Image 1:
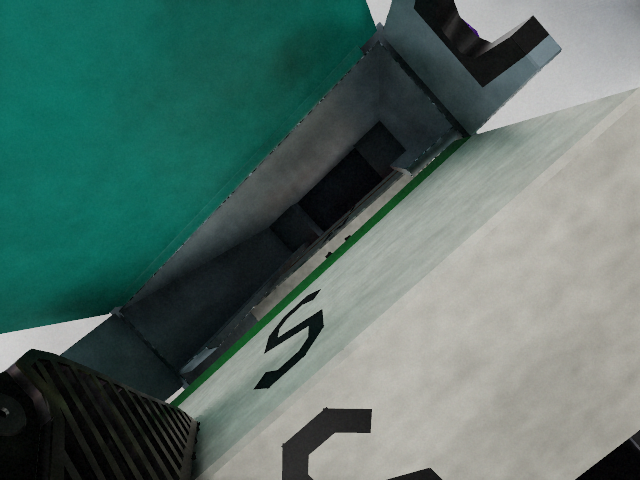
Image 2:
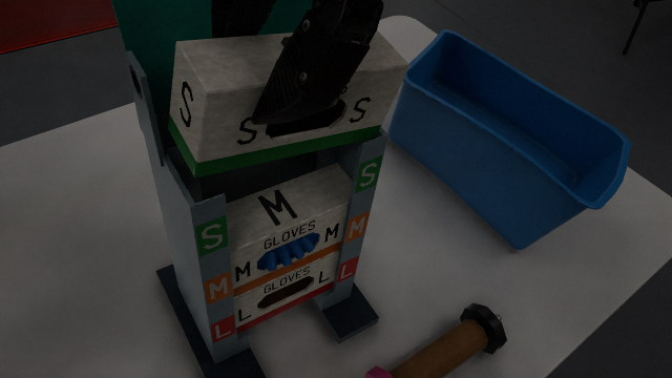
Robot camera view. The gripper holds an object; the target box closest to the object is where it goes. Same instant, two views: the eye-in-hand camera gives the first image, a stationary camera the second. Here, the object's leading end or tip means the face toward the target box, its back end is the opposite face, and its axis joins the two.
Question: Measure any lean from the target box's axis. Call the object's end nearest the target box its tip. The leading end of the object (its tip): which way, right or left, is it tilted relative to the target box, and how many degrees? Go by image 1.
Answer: Left, 10°
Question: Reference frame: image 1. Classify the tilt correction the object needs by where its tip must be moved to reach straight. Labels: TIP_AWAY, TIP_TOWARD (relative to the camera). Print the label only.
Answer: TIP_TOWARD
